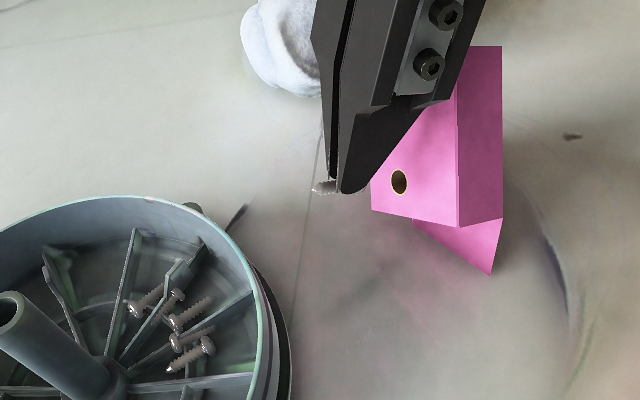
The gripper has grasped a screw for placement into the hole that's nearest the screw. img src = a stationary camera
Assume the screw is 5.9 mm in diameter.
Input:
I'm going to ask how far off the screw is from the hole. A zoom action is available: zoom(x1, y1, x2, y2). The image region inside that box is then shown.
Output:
zoom(270, 60, 440, 230)
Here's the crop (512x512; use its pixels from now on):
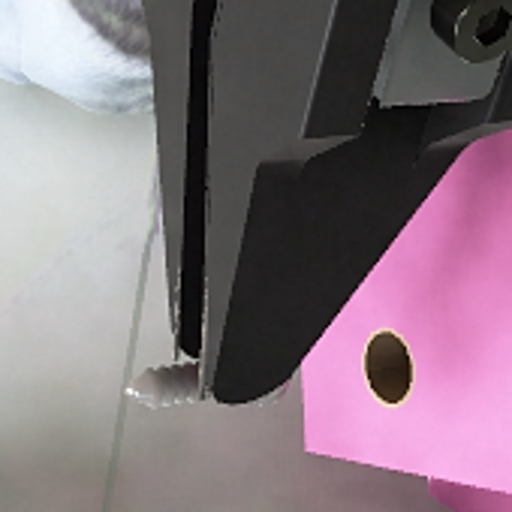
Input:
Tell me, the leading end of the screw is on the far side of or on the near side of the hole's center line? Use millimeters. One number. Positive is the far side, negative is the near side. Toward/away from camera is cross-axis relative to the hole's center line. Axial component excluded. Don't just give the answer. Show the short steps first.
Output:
Leading end at x=277, y=368, hole at x=388, y=367
Gap along the axis ≈ 15.7 mm
Pushed straight in, it lands at x=415, y=347
Its miss has a component of 29.8 px to the near side
Scale that way ≈ 6.94 px/mm
Offset = 29.8 / 6.94 = 4.3 mm
Answer: -4.3
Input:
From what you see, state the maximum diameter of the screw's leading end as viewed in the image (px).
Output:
70
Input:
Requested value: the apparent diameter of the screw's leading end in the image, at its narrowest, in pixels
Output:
39
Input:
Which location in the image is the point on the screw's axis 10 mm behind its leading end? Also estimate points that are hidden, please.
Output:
x=180, y=383
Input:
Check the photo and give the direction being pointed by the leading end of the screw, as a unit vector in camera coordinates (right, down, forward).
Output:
[0.85, -0.14, 0.50]
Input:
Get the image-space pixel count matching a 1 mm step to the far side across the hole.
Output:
6.8
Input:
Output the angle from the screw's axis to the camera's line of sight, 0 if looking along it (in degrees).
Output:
55
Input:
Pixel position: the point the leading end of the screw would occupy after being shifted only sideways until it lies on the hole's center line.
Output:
x=252, y=389
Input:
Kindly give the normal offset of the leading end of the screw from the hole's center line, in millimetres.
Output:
4.5
